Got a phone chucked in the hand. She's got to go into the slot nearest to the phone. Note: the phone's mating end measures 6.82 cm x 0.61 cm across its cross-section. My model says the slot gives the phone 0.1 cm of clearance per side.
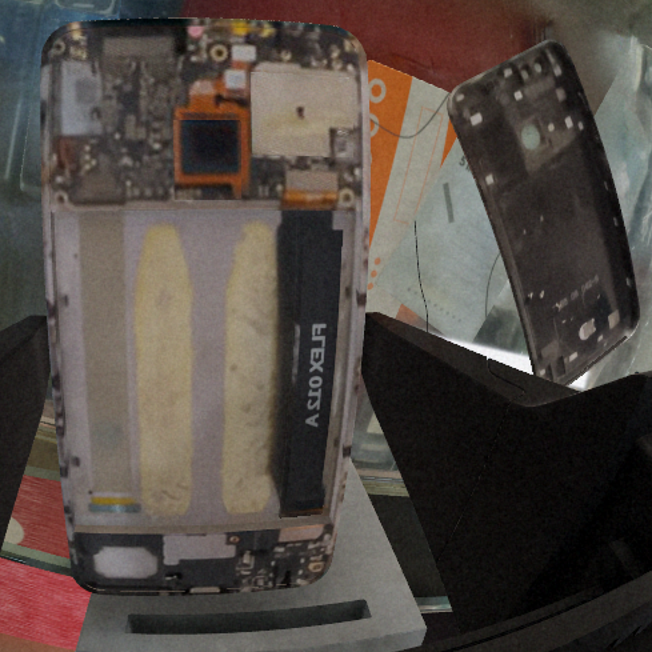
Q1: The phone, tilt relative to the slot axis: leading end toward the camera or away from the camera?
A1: Toward
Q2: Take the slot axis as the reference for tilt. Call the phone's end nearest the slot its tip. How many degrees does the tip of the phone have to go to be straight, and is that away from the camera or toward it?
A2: 2°, away from the camera
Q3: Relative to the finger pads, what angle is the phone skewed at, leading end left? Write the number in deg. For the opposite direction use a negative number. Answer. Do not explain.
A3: -1
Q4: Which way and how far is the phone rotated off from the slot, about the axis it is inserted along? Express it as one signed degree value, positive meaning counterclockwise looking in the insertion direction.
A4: +4°
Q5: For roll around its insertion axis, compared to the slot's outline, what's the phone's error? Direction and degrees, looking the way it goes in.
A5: Counterclockwise 4°
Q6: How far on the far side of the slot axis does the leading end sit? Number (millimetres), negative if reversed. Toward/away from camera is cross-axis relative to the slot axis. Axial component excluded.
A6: 0.3
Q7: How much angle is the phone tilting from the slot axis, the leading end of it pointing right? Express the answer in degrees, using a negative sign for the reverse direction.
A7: -4
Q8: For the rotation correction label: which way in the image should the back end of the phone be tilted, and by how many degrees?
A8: Left, 4°
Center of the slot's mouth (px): [248, 621]
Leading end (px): [201, 588]
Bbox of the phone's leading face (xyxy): [87, 572, 314, 594]
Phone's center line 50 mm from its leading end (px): [205, 429]
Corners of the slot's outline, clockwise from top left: [128, 613], [365, 598], [371, 617], [124, 633]
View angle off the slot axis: 40°
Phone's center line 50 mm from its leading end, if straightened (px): [190, 433]
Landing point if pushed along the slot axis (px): [204, 623]
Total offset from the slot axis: 12.7 mm
